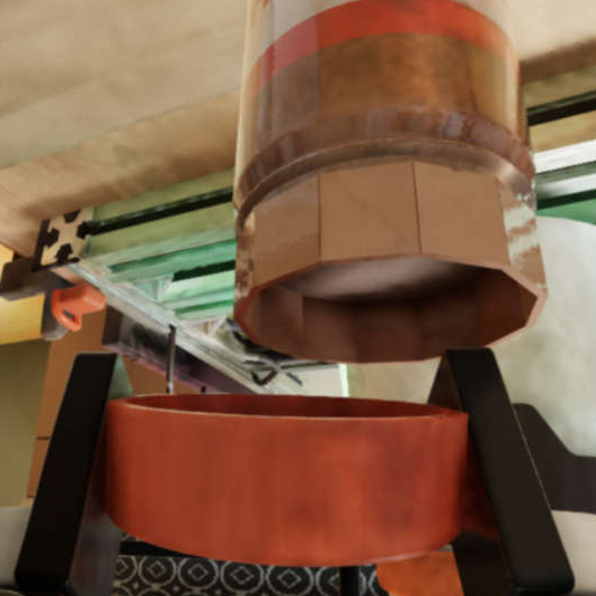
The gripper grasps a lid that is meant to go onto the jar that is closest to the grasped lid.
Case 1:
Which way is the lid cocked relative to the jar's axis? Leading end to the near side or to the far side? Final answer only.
Near side
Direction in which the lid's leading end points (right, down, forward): [0.02, -1.00, 0.09]
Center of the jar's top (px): (381, 322)
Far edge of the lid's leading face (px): (295, 393)
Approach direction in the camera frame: [0.04, -0.92, 0.38]
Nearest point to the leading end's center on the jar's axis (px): (386, 403)
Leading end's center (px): (283, 402)
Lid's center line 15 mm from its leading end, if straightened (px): (281, 497)
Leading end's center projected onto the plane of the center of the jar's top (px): (284, 323)
